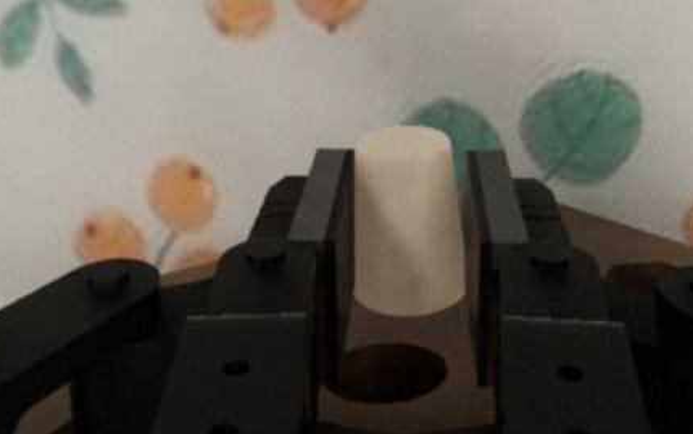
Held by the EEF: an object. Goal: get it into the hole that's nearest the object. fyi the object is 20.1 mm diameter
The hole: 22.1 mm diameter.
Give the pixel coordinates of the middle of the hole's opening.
(385, 371)
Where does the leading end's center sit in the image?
(410, 286)
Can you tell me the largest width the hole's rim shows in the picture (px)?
126
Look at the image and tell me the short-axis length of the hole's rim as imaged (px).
60
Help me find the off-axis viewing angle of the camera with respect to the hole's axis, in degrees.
63
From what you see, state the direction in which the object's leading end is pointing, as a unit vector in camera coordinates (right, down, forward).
[0.05, 0.97, 0.26]
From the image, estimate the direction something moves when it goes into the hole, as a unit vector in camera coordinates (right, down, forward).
[0.05, 0.99, 0.13]
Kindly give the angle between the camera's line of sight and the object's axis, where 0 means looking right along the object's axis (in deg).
61
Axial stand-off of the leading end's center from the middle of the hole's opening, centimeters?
1.53 cm
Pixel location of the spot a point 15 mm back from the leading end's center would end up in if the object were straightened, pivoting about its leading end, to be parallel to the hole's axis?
(405, 202)
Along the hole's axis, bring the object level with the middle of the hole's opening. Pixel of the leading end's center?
(414, 369)
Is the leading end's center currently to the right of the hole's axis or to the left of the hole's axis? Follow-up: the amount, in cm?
0.52 cm right
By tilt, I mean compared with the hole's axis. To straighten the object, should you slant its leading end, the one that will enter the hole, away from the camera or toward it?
toward
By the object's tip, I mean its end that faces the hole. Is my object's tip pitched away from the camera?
Yes.
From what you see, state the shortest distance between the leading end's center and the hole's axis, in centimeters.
0.52
